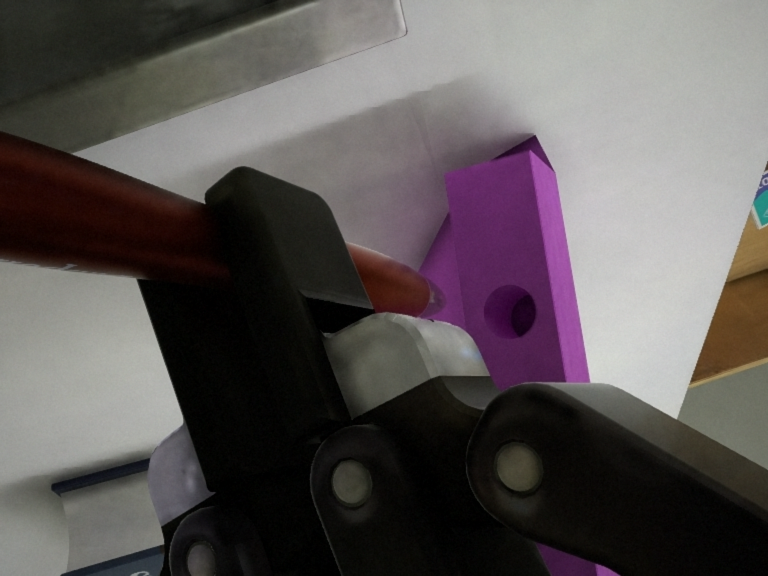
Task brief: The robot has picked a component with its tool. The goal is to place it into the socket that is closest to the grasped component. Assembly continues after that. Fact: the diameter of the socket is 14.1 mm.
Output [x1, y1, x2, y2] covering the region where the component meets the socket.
[390, 200, 670, 480]
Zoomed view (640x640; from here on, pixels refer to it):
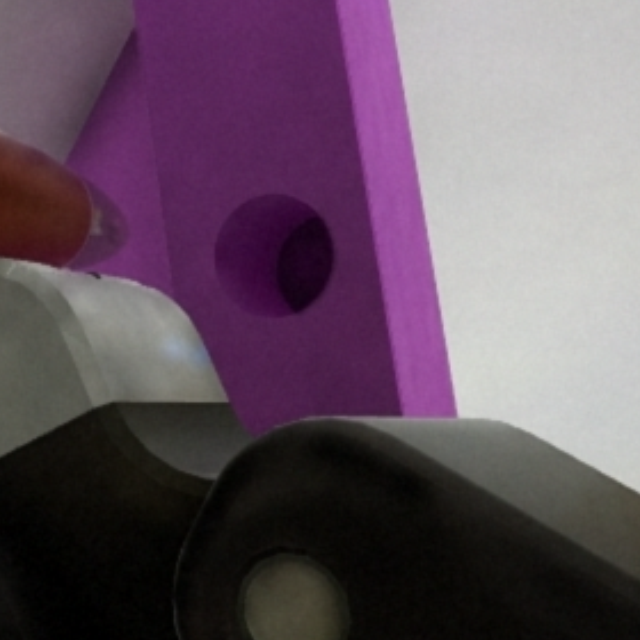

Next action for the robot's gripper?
Move the component 2 mm toward the top of the picture and 6 mm toward the viewer. Then push it straight in.
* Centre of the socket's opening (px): (272, 255)
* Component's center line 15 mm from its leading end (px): (46, 217)
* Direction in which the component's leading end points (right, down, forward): [0.47, 0.12, 0.88]
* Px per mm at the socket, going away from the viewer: 8.5
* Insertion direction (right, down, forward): [0.46, 0.10, 0.88]
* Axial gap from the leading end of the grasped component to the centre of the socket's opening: 32 mm
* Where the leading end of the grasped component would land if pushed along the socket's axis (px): (223, 258)
